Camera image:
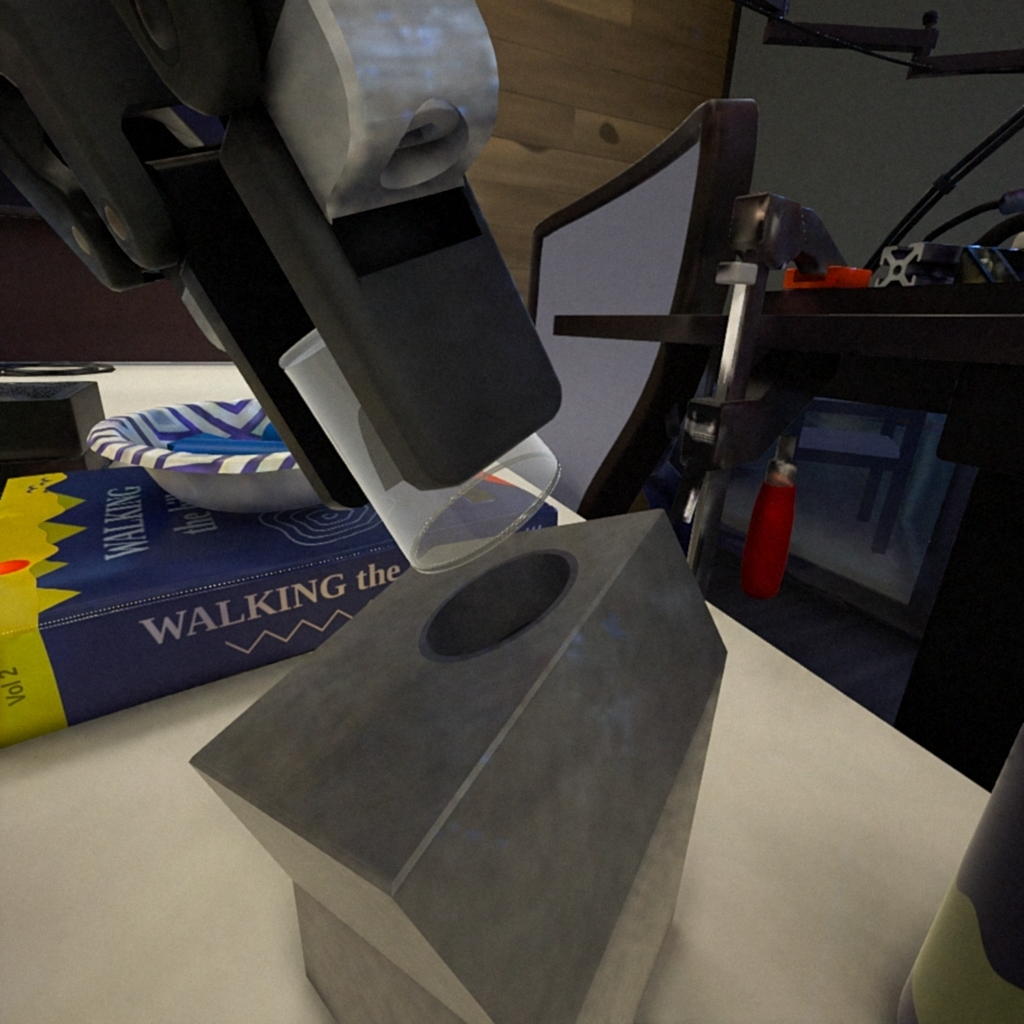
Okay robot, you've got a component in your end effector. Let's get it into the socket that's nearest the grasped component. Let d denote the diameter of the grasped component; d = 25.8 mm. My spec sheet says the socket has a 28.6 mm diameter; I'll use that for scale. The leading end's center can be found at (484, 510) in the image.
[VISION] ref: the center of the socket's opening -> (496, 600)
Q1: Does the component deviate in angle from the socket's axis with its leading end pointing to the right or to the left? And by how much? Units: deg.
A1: Right, 7°

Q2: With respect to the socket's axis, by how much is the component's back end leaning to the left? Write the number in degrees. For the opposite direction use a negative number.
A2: 7

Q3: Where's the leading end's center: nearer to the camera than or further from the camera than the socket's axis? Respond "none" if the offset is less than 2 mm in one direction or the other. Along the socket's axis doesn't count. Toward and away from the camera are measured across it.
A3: Nearer

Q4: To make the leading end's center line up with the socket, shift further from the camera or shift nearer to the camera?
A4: Further

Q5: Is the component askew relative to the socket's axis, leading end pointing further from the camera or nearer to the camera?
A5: Further

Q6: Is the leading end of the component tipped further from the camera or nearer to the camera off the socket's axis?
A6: Further

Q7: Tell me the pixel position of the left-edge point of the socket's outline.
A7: (425, 641)

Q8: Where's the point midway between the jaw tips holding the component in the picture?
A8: (440, 462)

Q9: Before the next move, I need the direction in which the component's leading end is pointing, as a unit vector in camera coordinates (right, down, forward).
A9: [0.54, 0.75, 0.38]

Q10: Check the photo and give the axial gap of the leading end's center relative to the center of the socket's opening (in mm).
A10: 18.6 mm

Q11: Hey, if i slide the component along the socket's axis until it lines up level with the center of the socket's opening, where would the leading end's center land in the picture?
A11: (540, 612)
